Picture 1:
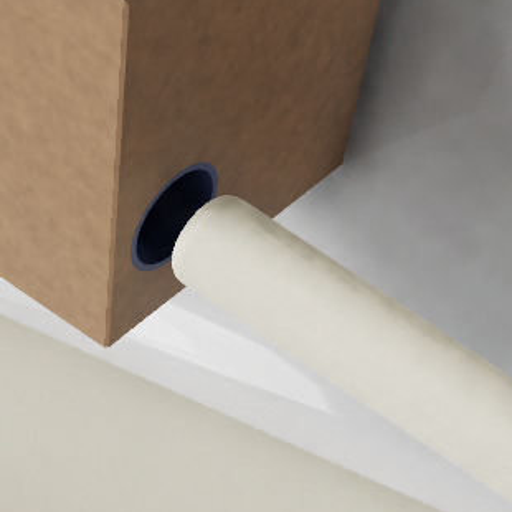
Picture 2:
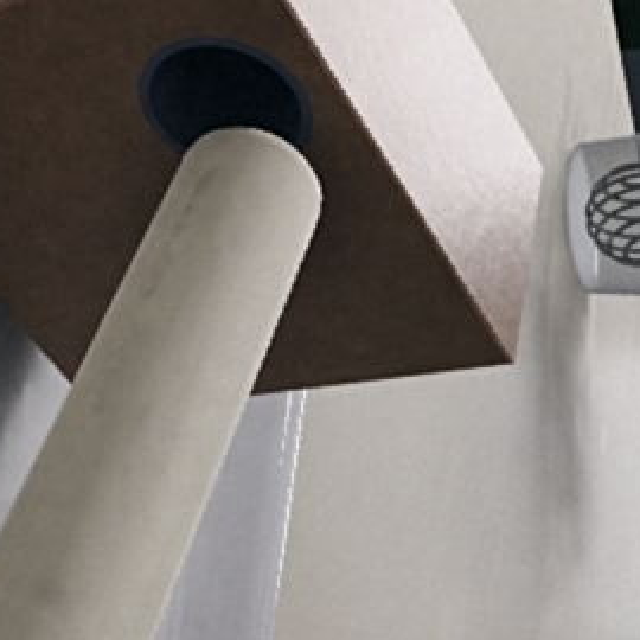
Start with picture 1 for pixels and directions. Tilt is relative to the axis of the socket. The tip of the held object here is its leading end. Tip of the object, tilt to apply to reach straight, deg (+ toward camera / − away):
-5°

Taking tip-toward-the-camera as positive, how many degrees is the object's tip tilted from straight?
5 degrees

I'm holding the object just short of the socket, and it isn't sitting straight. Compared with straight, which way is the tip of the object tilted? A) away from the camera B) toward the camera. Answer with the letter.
B

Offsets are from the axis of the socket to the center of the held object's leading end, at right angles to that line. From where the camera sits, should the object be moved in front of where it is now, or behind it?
behind

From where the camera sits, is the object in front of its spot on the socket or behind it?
in front
